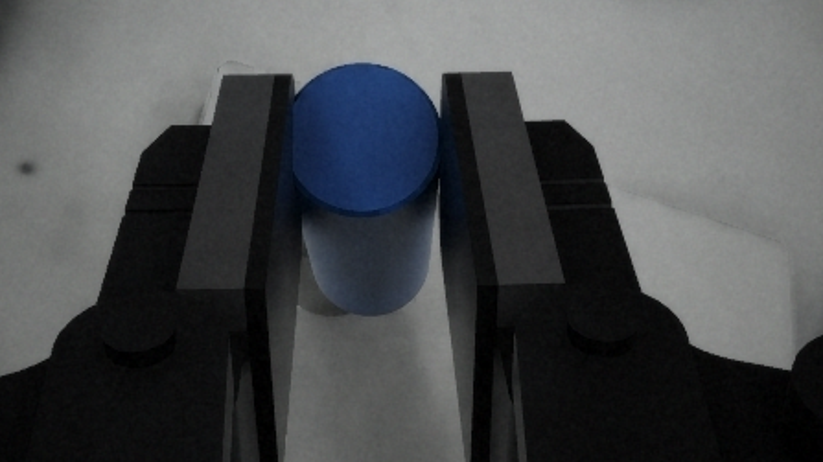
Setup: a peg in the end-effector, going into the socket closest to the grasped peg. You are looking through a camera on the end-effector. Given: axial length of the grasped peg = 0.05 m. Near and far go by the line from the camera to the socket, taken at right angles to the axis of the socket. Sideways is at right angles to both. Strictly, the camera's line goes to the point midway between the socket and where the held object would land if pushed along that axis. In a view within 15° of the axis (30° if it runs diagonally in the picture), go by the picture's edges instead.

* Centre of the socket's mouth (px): x=325, y=264
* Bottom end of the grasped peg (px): x=370, y=258
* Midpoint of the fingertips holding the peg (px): x=369, y=191
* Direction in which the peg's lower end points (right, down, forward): [-0.03, 0.30, 0.95]
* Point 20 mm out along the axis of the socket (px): x=365, y=199

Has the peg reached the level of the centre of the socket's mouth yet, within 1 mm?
No
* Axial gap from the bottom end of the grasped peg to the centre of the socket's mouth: 19.1 mm
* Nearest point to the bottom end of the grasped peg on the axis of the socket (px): x=363, y=202
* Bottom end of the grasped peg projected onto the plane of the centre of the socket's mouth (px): x=331, y=317

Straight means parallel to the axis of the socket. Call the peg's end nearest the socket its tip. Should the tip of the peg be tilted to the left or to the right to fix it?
The tip should be tilted to the left.

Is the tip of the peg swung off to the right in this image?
Yes.

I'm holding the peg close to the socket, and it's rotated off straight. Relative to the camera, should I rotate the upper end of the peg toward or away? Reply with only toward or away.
away

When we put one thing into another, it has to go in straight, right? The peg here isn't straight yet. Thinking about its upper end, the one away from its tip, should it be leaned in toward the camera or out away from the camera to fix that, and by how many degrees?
Out away from the camera, 22 degrees.

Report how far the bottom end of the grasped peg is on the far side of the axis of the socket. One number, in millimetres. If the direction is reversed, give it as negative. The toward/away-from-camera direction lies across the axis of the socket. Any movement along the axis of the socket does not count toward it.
-7.2

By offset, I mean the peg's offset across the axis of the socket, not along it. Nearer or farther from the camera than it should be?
nearer
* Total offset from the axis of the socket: 8.8 mm
